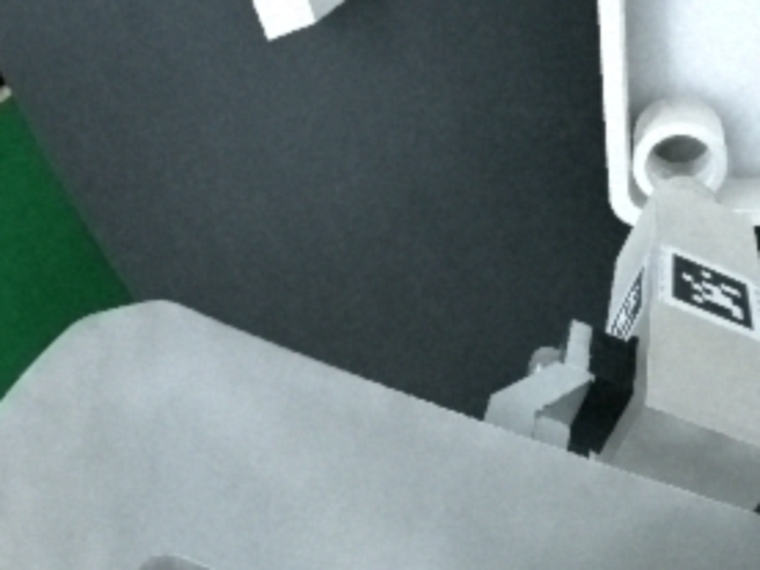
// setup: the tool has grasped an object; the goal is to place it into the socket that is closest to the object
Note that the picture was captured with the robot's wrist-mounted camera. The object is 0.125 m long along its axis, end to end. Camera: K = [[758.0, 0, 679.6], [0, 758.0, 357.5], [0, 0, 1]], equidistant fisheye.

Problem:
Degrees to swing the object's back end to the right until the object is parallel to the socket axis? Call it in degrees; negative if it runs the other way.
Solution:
1

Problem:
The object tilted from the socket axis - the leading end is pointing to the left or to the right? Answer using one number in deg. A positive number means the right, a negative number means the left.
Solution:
1

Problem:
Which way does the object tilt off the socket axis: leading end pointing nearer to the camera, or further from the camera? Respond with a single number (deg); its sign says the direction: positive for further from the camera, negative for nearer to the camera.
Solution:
5
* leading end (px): (683, 203)
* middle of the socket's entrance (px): (679, 166)
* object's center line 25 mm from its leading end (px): (683, 238)
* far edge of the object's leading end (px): (684, 230)
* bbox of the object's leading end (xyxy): [651, 174, 714, 230]
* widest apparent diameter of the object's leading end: 62 px
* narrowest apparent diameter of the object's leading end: 56 px
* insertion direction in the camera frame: [-0.03, -0.66, 0.75]
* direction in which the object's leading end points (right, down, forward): [0.00, -0.59, 0.81]
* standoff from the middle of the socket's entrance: 20.3 mm
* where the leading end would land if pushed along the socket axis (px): (681, 174)
